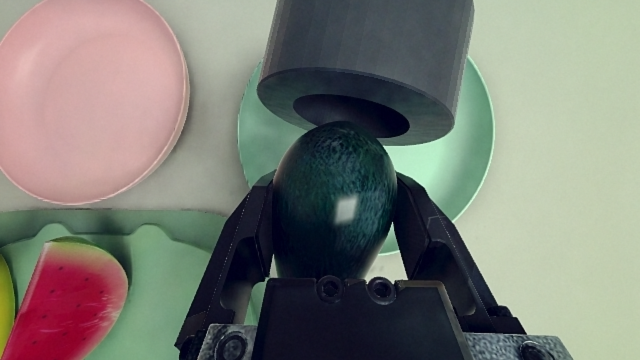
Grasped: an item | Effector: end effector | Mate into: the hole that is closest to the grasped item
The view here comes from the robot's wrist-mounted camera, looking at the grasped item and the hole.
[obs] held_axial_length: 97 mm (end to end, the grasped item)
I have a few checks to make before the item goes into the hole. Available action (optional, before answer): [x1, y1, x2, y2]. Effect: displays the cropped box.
[190, 10, 520, 340]
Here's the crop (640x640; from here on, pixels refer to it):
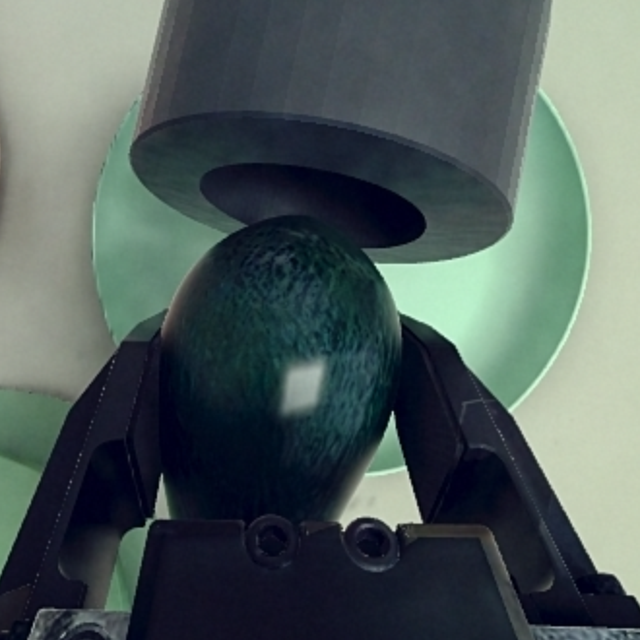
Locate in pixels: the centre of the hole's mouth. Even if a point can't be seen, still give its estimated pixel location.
(309, 214)
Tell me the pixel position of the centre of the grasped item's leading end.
(307, 218)
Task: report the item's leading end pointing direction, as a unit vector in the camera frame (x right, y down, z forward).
[0.21, -0.98, 0.05]
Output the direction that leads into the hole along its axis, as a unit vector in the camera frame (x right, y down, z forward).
[0.21, -0.98, 0.05]
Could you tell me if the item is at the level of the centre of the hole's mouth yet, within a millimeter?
no
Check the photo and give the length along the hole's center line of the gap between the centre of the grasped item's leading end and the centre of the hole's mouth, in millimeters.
2.9 mm
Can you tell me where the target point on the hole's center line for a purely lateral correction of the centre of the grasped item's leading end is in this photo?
(307, 225)
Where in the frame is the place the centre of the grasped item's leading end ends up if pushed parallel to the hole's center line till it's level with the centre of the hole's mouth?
(309, 207)
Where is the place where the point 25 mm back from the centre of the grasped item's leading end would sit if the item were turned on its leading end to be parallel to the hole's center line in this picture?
(286, 316)
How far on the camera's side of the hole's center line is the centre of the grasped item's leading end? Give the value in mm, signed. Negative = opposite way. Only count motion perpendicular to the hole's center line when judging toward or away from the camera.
5.3
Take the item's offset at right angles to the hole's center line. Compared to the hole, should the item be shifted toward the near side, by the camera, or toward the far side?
Toward the far side, 5.3 mm.
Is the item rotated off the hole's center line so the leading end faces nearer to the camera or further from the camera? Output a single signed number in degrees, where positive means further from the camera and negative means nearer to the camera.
0
